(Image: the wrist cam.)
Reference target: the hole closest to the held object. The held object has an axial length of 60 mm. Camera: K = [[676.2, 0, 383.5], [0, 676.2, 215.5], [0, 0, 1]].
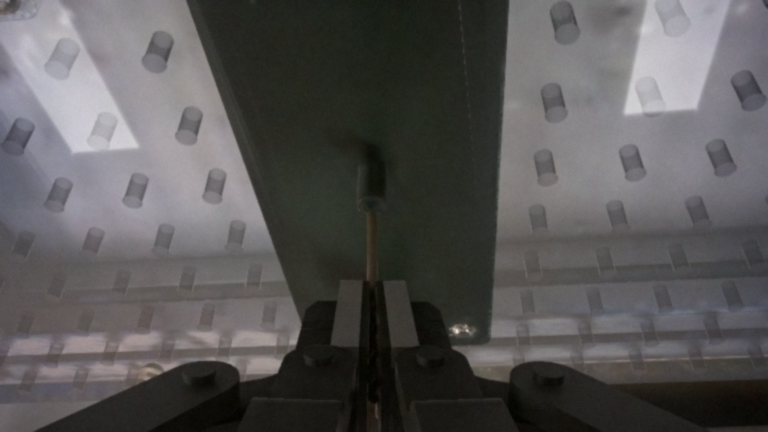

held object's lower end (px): [371, 214]
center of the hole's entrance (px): [371, 206]
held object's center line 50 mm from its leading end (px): [372, 362]
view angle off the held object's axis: 37°
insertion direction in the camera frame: [0.01, -0.77, 0.64]
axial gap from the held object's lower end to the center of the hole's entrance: 3 mm
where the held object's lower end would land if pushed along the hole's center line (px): [372, 206]
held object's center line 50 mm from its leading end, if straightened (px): [366, 392]
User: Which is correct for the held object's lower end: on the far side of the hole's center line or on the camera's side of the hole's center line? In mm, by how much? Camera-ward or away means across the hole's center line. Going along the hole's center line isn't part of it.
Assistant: 0 mm
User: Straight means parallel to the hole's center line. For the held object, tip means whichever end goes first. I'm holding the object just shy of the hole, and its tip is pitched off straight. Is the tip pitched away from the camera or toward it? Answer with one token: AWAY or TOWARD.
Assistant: AWAY
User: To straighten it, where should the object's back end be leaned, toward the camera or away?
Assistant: It should be leaned away from the camera.
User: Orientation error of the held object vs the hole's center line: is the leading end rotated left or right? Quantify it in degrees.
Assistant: left, 1°
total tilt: 13°
